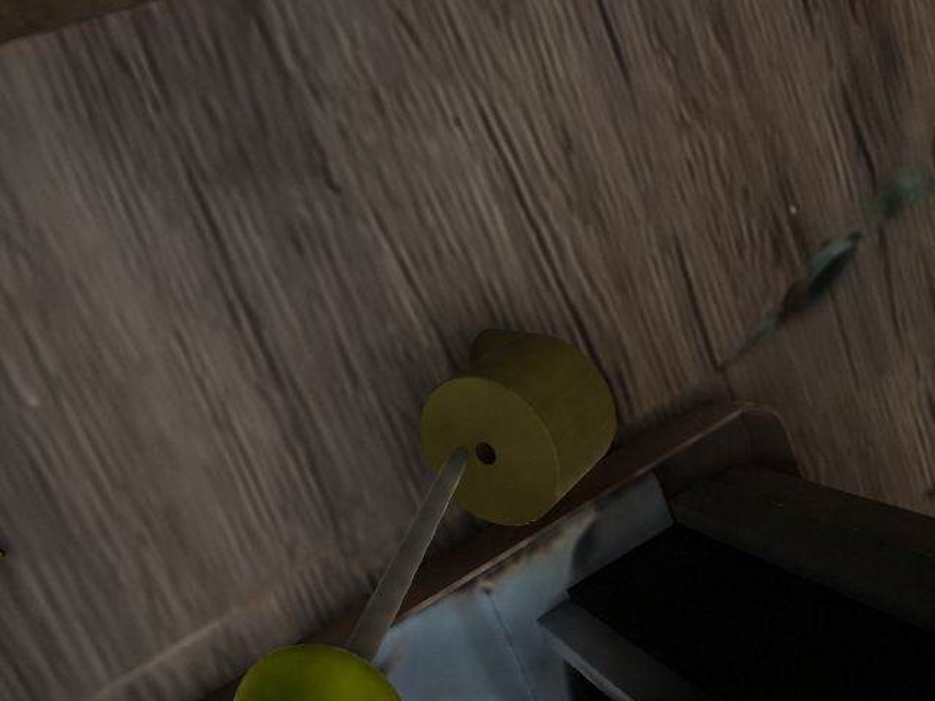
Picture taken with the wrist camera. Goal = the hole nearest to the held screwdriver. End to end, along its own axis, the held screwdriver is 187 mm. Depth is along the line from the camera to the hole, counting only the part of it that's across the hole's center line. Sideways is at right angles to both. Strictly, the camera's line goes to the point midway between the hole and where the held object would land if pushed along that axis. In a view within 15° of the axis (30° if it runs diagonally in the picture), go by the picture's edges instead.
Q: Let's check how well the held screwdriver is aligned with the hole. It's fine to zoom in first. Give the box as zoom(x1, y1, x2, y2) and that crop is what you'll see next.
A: zoom(350, 380, 510, 540)
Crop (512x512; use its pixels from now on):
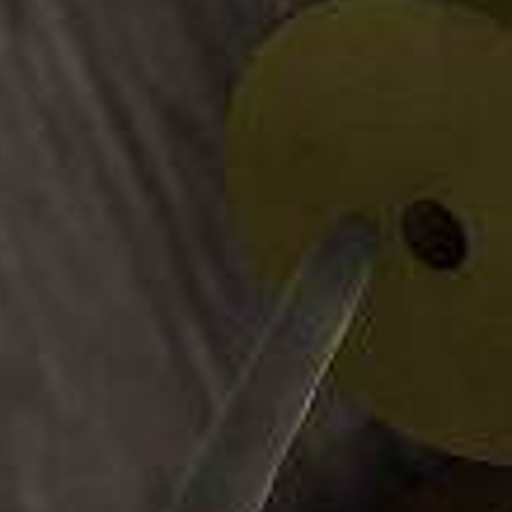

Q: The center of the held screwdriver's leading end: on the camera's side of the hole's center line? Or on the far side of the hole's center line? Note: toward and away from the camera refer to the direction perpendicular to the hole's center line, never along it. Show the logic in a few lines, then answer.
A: Leading end at (362, 218), hole at (433, 235)
Gap along the axis ≈ 3.4 mm
Pushed straight in, it lands at (387, 198)
Its miss has a component of 13.8 px away from the camera
Scale that way ≈ 9.07 px/mm
Offset = 13.8 / 9.07 = 1.5 mm
Answer: far side

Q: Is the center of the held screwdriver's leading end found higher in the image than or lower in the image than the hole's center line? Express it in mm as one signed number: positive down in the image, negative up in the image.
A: -4.4

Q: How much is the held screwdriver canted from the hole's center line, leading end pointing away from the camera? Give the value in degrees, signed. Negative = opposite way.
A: 24

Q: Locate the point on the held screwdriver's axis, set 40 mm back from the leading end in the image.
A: (244, 452)

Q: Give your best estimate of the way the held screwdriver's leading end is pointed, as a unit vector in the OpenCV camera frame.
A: [0.18, -0.26, 0.95]

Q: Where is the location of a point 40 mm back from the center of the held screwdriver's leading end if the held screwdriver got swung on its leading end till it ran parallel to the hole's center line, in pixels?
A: (12, 485)

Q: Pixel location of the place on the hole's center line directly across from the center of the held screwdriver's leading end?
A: (408, 255)
